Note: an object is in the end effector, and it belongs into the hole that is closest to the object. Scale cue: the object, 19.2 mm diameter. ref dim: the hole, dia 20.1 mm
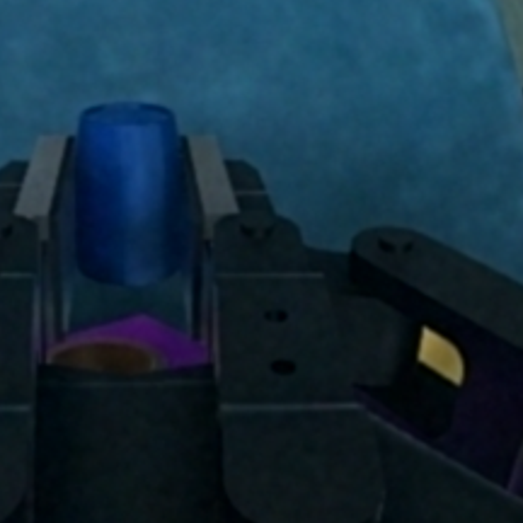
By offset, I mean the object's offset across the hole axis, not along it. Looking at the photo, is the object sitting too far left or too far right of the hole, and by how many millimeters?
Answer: Too far right, 5.9 mm
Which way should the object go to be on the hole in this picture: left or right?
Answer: left
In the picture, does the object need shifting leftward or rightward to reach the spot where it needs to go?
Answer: It needs shifting leftward.
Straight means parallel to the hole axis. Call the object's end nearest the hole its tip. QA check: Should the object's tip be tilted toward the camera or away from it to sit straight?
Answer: The tip should be tilted 5° toward the camera.
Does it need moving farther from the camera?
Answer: No.
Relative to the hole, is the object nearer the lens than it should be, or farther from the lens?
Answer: Farther
